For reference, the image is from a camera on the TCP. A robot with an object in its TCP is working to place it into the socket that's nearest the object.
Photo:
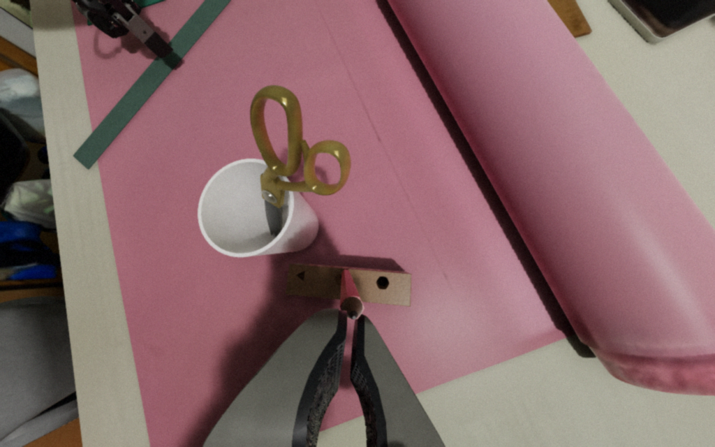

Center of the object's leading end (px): (345, 273)
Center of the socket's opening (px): (341, 279)
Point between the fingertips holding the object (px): (350, 308)
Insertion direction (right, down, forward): [0.10, 0.17, 0.98]
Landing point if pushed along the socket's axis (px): (346, 273)
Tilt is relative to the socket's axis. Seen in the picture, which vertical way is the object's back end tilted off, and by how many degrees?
Down, 2°
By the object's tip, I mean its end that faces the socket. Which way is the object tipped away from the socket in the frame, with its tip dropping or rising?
rising
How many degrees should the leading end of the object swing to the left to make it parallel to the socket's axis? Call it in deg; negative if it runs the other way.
-10
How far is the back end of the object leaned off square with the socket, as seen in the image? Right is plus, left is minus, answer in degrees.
10°
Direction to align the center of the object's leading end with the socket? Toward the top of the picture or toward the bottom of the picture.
Down
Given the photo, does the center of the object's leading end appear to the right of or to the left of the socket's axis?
Right
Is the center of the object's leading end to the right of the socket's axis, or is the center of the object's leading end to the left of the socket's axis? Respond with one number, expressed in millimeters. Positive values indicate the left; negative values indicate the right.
-5.2
